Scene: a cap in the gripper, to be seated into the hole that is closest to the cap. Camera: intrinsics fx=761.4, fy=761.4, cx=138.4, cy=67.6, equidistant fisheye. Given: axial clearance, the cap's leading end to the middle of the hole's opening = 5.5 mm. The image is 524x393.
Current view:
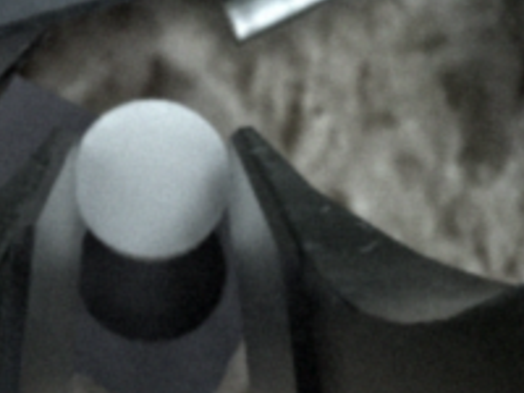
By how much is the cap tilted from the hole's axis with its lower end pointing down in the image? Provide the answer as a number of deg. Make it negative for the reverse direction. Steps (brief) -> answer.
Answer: Lower end at (151, 188)
10 mm back along its center line: (151, 180)
If it were straight, that would be at (151, 176)
The difference has a component of 4.3 px down in the image
At about 5.09 px/mm, that's 4.3 / 5.09 = 0.8 mm
Its upper end leans asin(0.8 / 10) = 5° that way, so its lower end points up in the image
Final answer: -5
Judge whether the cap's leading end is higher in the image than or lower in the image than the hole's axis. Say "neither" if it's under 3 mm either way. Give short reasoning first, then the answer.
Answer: Lower end at (151, 188), hole at (150, 263)
Gap along the axis ≈ 5.5 mm
Pushed straight in, it lands at (152, 193)
Its miss has a component of 69.4 px up in the image
Scale that way ≈ 4.71 px/mm
Offset = 69.4 / 4.71 = 14.7 mm
Final answer: Higher
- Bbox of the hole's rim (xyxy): [71, 187, 229, 341]
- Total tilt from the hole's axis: 5 deg
